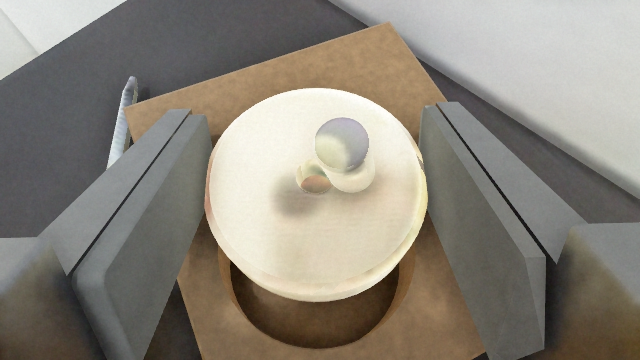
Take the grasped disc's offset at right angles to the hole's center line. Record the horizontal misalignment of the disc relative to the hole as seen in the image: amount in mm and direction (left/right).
1.1 mm left
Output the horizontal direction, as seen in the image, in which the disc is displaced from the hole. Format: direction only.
left
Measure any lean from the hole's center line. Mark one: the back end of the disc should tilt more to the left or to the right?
right
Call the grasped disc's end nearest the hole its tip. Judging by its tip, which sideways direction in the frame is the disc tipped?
Right
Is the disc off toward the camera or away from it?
away
